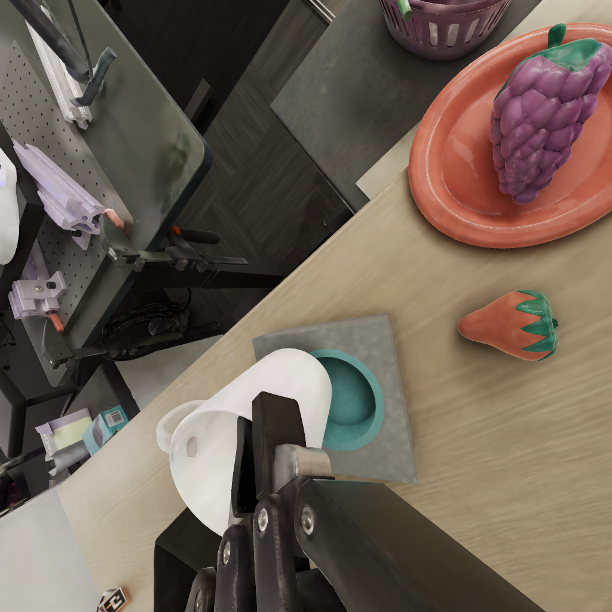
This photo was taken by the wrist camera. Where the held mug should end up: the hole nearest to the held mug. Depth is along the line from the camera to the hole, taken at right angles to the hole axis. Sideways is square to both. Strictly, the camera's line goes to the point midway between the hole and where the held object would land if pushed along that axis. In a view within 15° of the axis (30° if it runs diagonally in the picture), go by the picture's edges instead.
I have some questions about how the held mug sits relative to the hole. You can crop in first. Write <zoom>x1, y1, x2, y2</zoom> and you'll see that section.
<zoom>190, 240, 430, 480</zoom>
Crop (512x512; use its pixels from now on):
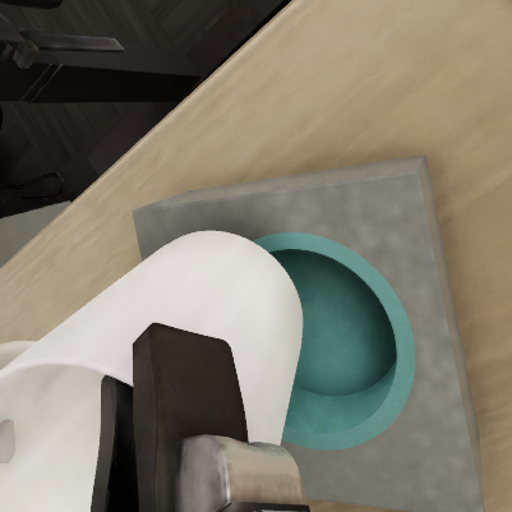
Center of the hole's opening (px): [301, 341]
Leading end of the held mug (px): [220, 311]
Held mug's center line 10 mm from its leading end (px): [210, 326]
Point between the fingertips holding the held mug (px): [165, 356]
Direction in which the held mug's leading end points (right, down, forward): [0.27, -0.20, 0.94]
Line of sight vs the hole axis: 32°
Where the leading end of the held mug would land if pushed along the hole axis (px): [227, 304]
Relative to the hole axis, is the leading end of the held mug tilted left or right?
Left
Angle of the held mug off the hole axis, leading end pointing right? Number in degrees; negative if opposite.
-10
